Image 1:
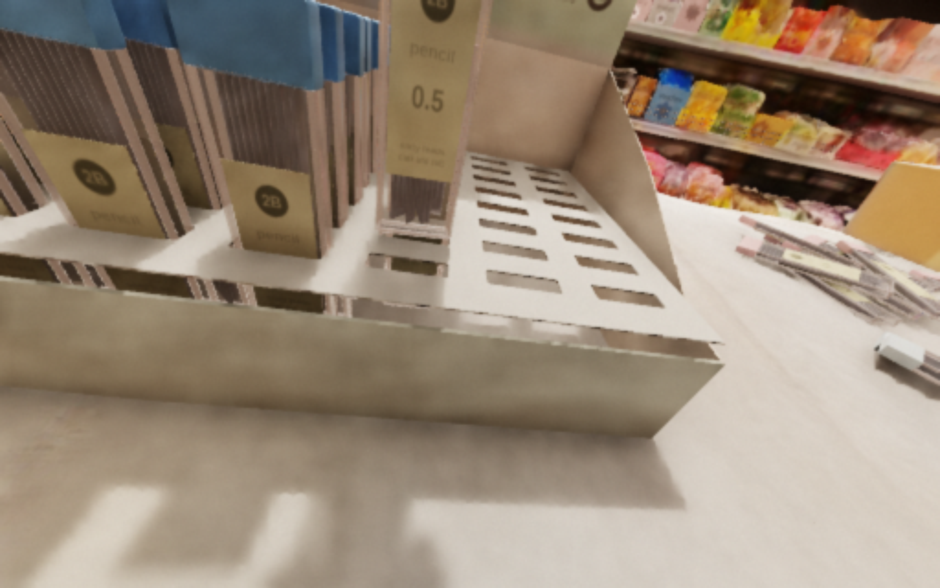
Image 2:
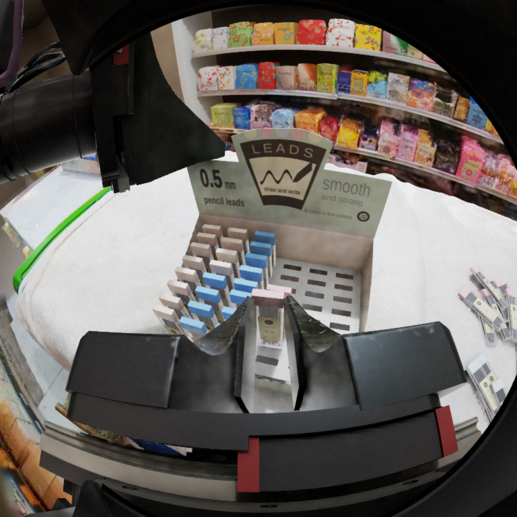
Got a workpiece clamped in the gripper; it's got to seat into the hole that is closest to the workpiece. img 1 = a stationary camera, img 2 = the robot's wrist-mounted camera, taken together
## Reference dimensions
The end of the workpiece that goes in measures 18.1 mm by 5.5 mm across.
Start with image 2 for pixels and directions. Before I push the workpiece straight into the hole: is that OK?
Not yet. Roll the workpiece 5.5° clockwise, as seen from its back end. Then push it straight in.
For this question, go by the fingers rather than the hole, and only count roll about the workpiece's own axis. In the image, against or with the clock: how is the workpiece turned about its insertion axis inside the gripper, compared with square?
with the clock
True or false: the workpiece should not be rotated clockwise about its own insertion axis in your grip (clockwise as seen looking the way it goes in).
True
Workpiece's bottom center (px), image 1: (413, 231)
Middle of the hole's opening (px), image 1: (415, 235)
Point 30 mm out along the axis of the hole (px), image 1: (429, 99)
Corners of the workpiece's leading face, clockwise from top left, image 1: (377, 221), (448, 230), (450, 241), (374, 232)
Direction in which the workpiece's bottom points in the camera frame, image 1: [-0.20, 0.77, 0.61]
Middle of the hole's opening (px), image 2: (271, 344)
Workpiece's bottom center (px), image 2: (270, 344)
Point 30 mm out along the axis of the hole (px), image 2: (270, 327)
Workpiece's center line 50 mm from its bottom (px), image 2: (269, 314)
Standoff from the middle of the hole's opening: 1 mm
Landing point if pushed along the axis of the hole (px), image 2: (270, 344)
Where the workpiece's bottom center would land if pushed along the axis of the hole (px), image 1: (413, 235)
